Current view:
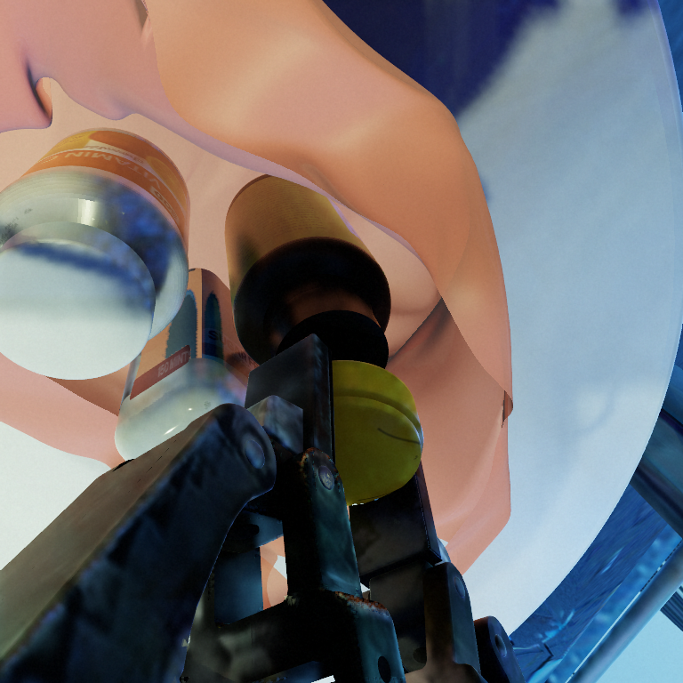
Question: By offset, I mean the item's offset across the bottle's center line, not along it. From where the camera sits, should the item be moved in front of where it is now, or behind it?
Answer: in front
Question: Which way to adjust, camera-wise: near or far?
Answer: Near.
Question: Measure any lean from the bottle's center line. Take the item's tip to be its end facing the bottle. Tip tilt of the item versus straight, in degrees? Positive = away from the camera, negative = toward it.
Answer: -2.2°
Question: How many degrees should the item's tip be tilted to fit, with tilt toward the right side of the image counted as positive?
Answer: -12.4°
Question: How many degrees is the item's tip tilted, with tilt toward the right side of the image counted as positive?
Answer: 12.4°
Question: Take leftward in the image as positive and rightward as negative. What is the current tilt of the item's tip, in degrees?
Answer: -12.4°
